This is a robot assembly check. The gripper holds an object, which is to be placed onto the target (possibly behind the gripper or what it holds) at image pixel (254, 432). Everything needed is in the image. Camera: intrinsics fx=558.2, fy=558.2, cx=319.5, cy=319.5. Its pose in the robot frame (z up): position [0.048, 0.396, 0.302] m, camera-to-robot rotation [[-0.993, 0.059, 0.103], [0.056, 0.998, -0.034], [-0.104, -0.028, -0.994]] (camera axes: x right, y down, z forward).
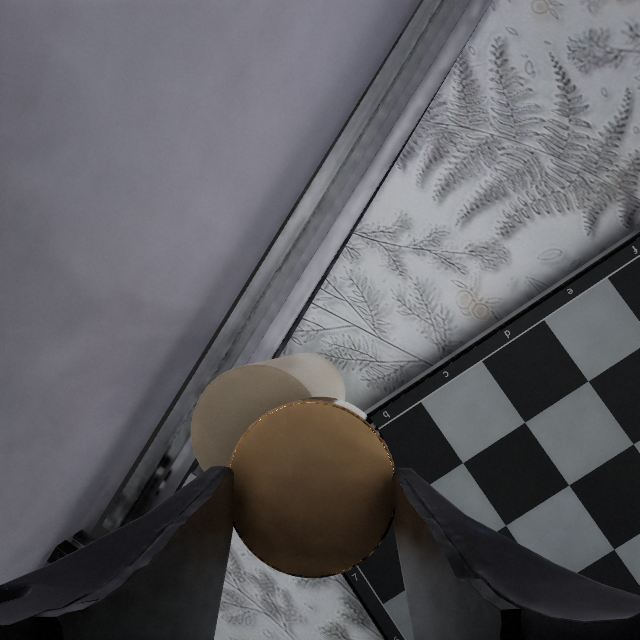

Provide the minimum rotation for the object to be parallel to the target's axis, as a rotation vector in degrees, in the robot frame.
[-5, 2, 0]

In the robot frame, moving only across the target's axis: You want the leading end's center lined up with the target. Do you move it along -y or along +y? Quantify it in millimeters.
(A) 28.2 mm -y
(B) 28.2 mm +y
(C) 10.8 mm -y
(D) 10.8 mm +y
C

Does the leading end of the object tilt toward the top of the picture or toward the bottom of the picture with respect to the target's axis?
down

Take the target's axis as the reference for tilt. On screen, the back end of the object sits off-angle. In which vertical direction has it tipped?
Up

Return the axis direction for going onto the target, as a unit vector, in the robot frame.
[0.00, 0.00, -1.00]

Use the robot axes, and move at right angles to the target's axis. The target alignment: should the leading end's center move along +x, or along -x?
+x

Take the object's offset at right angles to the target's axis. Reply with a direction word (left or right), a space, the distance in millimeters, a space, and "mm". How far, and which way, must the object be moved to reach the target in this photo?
left 21.3 mm

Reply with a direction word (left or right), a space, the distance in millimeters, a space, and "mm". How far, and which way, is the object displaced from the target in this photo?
right 21.3 mm

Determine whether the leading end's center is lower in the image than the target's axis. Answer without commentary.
yes

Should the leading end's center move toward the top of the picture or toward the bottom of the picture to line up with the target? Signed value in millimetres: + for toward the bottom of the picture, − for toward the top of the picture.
-9.6

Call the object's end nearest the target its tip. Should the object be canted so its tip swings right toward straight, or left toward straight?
Right

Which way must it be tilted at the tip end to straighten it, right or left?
right

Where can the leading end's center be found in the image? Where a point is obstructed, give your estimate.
x=320, y=466

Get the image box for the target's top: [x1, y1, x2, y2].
[190, 365, 321, 499]

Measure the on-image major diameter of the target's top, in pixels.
136

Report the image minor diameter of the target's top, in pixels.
130

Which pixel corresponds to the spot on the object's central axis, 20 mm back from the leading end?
x=315, y=477

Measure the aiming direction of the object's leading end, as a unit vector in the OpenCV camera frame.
[0.07, 0.11, 0.99]

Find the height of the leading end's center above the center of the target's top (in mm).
2.7

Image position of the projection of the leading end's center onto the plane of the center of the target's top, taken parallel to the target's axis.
x=321, y=464

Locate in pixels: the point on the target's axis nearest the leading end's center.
x=253, y=433
